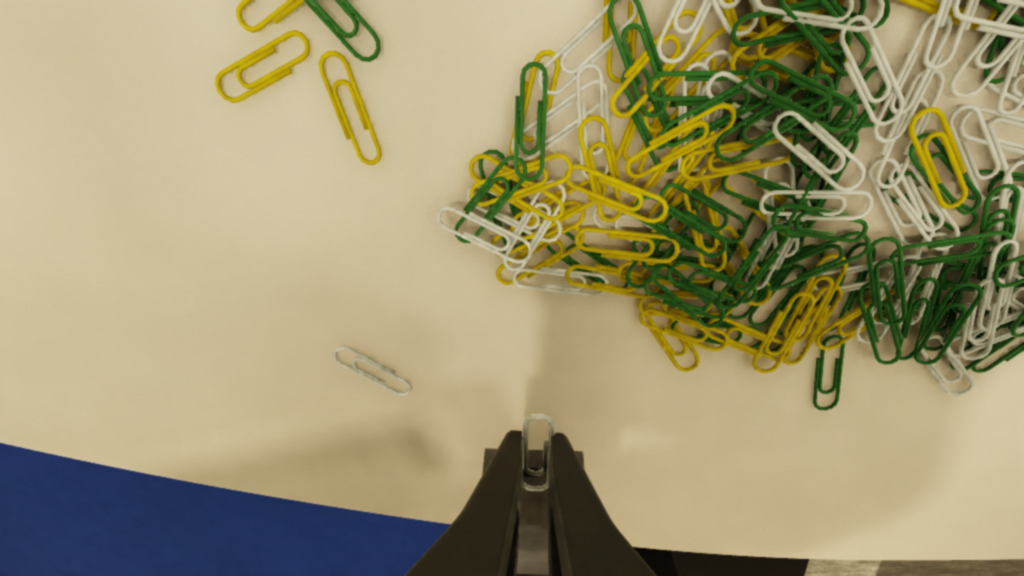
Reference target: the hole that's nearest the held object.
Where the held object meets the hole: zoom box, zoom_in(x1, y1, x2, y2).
zoom_in(460, 410, 620, 570)
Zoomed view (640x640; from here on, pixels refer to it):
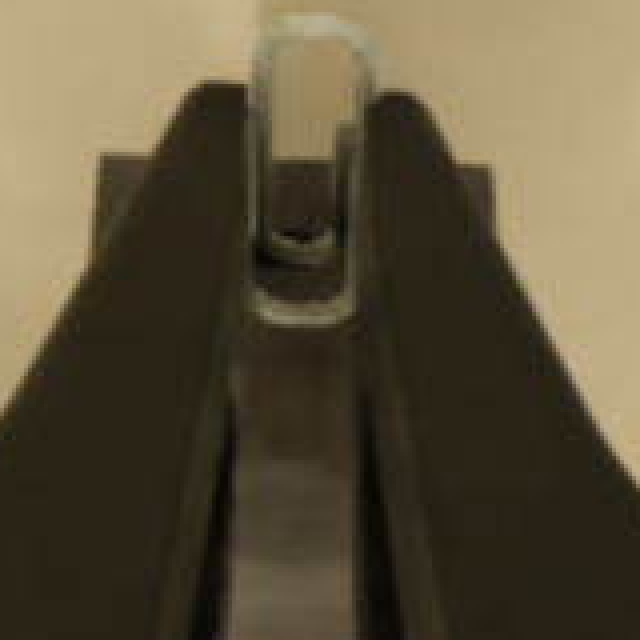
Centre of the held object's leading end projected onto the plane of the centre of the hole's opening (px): (298, 345)

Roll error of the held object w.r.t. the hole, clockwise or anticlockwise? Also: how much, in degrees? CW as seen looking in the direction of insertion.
Clockwise, 2 degrees

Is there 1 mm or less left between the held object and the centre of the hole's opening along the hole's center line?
No
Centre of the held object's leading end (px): (298, 321)
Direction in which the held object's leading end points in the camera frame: [0.01, 0.81, 0.59]

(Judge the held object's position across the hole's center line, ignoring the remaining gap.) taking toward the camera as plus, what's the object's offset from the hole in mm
+6 mm

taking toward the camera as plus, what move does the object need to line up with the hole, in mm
-6 mm

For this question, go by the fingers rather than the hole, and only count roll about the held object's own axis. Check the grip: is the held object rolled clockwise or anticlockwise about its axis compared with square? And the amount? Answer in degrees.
Clockwise, 1 degree
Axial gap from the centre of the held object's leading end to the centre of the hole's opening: 3 mm

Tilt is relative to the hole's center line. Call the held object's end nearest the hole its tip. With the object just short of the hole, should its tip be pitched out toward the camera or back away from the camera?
Back away from the camera

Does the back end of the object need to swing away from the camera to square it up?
No
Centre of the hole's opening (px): (242, 247)
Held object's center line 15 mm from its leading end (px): (302, 178)
